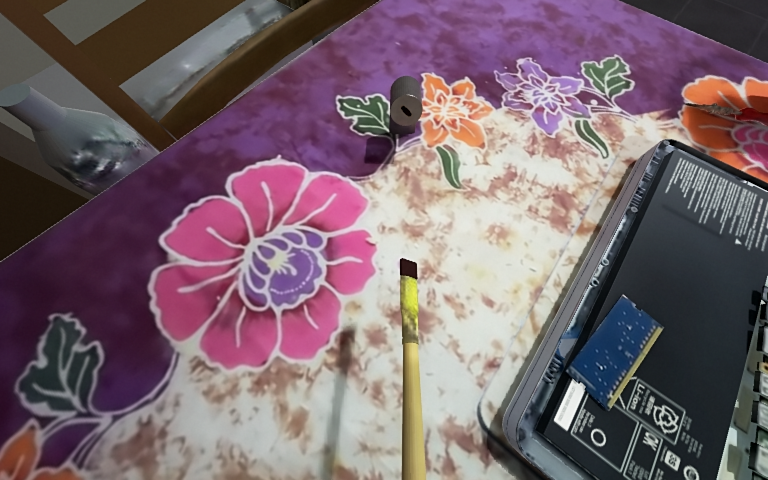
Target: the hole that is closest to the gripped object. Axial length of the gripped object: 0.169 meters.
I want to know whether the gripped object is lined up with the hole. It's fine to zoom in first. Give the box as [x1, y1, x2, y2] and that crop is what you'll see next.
[220, 0, 600, 380]
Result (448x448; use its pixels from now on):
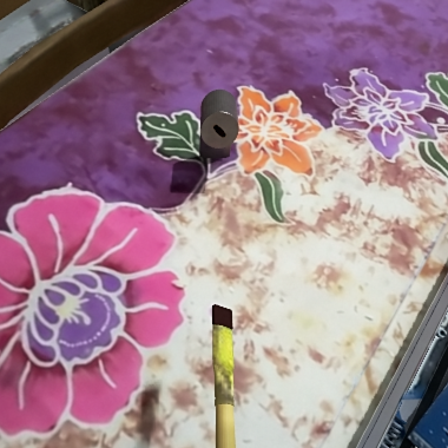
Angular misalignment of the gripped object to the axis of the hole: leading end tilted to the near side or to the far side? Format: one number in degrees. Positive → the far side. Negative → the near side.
0
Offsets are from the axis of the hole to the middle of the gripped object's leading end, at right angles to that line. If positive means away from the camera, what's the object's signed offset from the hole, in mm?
-3.2 mm
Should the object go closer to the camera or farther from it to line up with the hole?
Farther
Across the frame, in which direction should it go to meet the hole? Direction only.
right
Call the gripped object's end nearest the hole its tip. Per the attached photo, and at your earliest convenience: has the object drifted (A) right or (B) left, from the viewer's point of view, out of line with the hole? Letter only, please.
B
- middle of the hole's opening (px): (219, 131)
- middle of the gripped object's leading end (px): (222, 307)
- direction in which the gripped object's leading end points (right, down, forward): [0.03, -0.83, 0.55]
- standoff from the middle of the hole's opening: 138.9 mm
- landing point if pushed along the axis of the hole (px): (216, 127)
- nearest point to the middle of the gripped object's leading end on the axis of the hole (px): (226, 310)
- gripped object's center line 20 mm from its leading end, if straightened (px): (223, 351)
